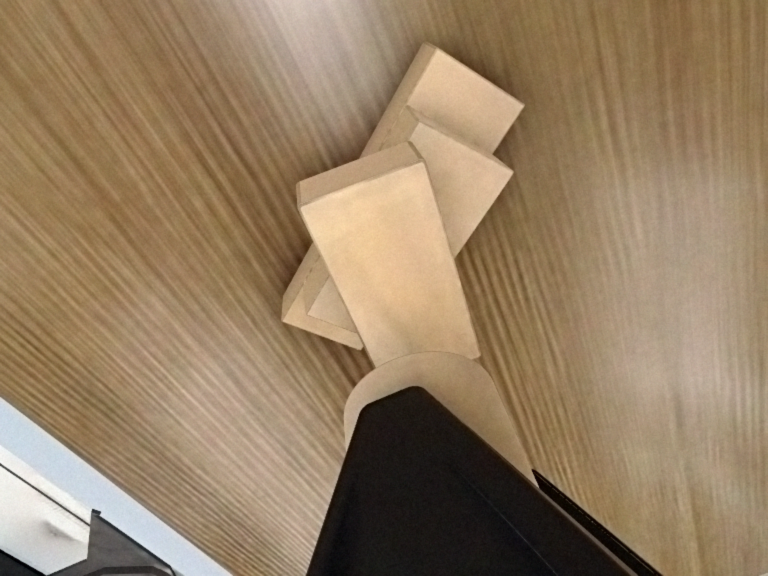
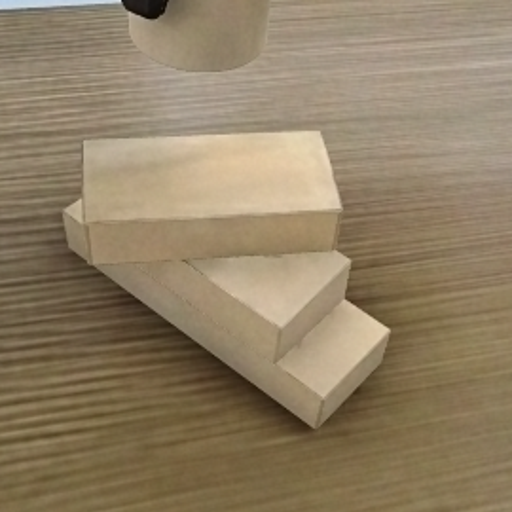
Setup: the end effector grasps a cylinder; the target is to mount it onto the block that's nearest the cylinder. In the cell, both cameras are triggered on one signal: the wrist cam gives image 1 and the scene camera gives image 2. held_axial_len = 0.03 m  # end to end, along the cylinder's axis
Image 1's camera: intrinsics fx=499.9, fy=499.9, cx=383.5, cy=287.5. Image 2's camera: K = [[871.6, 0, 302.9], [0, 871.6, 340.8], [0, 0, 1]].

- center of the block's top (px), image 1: (401, 290)
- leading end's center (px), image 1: (420, 408)
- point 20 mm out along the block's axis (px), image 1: (418, 340)
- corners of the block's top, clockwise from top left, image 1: (296, 204), (427, 156), (481, 356), (381, 392)
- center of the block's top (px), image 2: (211, 173)
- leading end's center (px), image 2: (198, 33)
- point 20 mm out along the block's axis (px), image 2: (213, 105)
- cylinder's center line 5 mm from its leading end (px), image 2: (199, 11)
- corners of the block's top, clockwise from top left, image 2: (80, 136), (323, 130), (345, 211), (82, 222)
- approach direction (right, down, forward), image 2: [-0.11, 0.60, 0.79]
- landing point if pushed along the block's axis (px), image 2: (197, 162)
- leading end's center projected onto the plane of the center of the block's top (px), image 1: (389, 305)
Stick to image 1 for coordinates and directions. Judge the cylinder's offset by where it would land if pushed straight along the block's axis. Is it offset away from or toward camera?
Away
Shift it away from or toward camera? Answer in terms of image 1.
Toward
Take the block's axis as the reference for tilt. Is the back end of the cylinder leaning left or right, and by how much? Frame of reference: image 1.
Left, 2°
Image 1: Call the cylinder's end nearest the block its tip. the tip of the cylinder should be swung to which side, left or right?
left
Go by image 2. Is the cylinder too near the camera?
No
